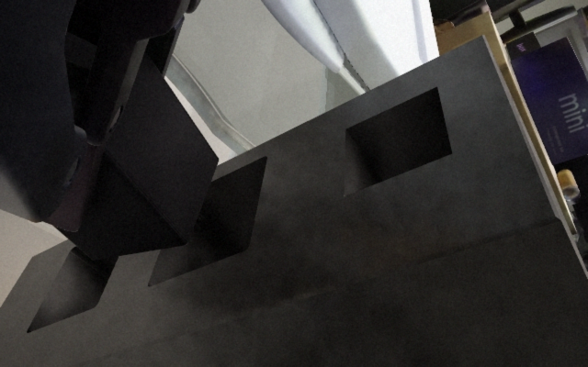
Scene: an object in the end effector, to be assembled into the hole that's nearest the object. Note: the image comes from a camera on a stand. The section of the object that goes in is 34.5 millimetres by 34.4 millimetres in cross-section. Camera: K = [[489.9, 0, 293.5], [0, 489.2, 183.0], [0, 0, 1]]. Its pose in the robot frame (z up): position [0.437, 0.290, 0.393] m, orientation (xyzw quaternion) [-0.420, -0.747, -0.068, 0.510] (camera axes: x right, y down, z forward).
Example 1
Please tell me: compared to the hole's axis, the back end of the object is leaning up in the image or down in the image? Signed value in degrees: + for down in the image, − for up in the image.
-6.7
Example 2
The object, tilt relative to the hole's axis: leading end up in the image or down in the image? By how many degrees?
6.7° down
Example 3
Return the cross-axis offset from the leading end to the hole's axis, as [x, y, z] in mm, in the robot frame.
[0.5, 0.0, 11.6]
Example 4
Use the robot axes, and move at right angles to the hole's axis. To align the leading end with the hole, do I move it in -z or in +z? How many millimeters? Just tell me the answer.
11.6 mm +z
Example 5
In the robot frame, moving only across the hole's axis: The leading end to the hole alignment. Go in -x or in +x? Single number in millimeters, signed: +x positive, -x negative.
0.5
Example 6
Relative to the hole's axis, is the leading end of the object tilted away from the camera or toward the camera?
away
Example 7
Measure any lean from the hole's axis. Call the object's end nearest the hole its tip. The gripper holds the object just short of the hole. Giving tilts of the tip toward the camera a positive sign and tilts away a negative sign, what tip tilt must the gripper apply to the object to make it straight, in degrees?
+8.3°
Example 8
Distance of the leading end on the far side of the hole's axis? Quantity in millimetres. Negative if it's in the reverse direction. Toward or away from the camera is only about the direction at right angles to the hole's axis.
8.8
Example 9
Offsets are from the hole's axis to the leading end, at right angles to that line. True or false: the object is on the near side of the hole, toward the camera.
False
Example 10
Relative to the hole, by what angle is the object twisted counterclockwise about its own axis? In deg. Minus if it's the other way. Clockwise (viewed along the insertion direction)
-4.1
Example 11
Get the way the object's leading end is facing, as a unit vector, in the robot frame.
[-0.01, 0.98, -0.19]
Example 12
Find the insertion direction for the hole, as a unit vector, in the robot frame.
[0.00, 1.00, 0.00]
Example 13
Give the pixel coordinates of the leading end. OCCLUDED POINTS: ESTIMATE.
(159, 209)
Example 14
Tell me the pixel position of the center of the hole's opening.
(209, 219)
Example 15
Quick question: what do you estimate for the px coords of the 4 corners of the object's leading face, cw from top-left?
(135, 179), (221, 159), (189, 246), (92, 262)
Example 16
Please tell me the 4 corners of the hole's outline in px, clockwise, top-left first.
(180, 196), (268, 154), (248, 249), (146, 288)
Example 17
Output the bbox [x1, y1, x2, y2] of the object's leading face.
[92, 159, 221, 262]
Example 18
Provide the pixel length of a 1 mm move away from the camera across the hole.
1.6
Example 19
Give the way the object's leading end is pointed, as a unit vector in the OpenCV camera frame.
[0.40, 0.68, 0.62]
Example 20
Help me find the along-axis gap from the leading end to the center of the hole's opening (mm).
9.9
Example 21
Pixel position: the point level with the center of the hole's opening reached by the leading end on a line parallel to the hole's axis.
(182, 228)
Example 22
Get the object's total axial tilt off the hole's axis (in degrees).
10.7
